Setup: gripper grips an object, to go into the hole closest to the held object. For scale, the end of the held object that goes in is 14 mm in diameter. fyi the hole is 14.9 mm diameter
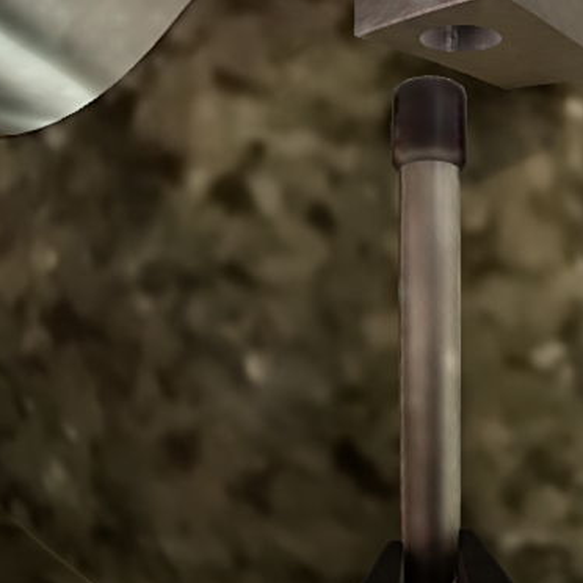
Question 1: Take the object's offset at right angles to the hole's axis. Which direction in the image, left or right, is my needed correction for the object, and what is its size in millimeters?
Right, 6.0 mm
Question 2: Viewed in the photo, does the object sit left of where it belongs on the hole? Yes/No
Yes
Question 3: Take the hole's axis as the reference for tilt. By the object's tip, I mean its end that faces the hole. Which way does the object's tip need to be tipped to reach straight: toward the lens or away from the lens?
Toward the lens, by 12°.
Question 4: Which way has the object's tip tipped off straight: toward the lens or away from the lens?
Away from the lens, by 12°.
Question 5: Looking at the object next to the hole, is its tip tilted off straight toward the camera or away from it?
Its tip is tilted off away from the camera.
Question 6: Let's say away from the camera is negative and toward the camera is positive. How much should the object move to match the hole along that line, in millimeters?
+5.3 mm
